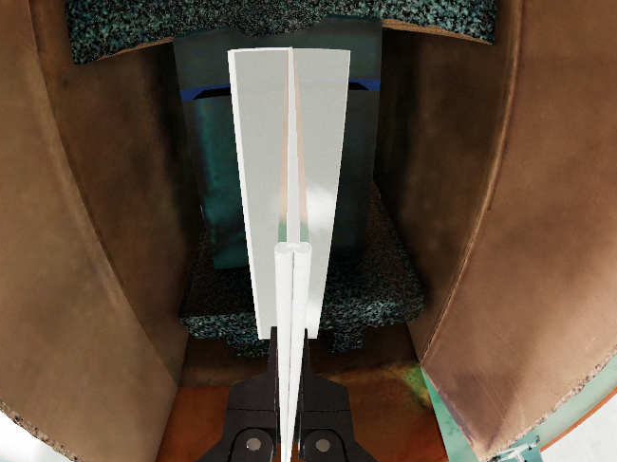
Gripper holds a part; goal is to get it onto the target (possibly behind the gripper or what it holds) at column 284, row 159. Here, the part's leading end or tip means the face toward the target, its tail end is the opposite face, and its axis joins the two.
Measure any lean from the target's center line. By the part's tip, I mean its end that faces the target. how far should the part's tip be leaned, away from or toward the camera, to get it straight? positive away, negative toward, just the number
+7°

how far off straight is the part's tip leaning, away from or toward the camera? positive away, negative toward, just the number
-7°

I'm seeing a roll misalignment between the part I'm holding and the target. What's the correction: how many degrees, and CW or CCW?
2° CCW

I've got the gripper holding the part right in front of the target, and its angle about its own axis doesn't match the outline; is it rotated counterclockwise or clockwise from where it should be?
It's rotated 2° clockwise from where it should be.

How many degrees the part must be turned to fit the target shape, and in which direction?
2° counterclockwise
